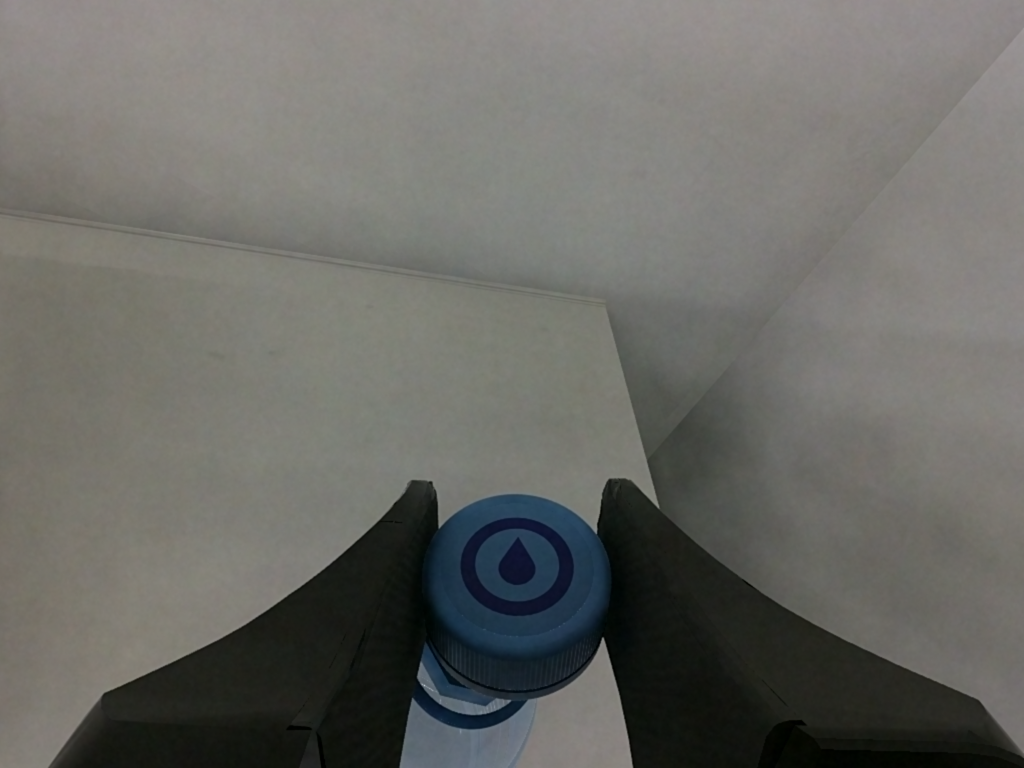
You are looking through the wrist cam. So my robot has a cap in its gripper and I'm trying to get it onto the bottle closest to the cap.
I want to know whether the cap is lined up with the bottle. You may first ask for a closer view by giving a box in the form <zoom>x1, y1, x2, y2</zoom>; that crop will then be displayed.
<zoom>330, 418, 680, 768</zoom>
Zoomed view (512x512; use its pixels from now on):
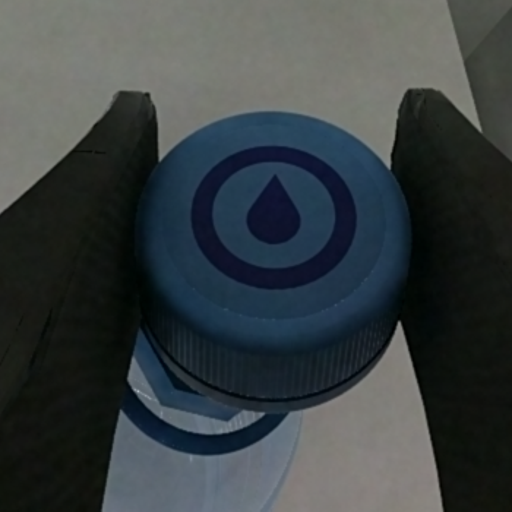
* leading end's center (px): (270, 277)
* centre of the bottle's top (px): (226, 307)
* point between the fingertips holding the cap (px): (271, 169)
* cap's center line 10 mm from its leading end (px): (272, 229)
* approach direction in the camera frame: [-0.28, 0.61, 0.74]
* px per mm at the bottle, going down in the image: 7.3
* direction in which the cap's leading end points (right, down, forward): [-0.02, 0.77, 0.63]
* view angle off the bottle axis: 22°
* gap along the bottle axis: 22.9 mm
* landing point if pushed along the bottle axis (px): (223, 331)
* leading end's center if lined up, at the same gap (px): (272, 250)
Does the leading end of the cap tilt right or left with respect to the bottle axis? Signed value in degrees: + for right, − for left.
14
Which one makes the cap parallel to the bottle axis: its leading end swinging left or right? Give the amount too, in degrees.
14° left
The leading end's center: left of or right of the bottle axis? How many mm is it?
0.2 mm left
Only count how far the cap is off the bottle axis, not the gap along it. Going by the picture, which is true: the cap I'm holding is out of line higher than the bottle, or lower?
lower
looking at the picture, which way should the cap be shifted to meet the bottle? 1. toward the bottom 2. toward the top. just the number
2
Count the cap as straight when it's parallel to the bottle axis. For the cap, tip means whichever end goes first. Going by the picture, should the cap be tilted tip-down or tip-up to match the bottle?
tip-up
